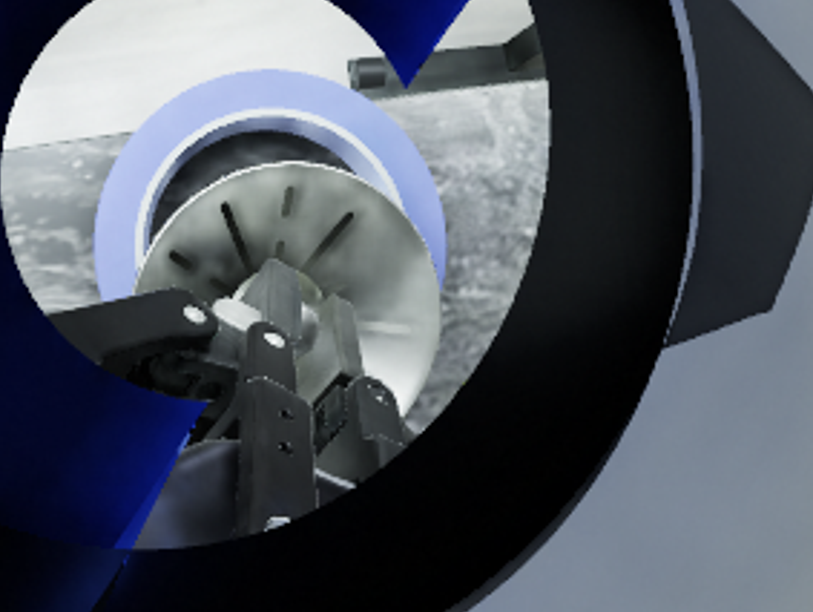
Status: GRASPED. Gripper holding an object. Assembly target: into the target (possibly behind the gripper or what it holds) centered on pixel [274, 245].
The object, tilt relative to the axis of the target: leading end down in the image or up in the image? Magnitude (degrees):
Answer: Can't tell exactly from this view: probably between 29° up and 5° down. I'd look again from closer, or from another side.
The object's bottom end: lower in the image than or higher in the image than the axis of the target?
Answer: Lower
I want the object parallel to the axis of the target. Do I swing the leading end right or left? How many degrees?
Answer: Hard to tell from this view: probably between 5° left and 29° right. A closer look or another angle would help.
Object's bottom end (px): x=277, y=316
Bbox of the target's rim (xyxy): [143, 116, 401, 375]
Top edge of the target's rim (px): x=274, y=114
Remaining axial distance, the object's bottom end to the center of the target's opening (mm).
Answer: Unclear from nearly end-on: roughly 6 to 29 mm. A look from the side would settle it.
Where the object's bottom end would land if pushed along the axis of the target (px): x=273, y=313
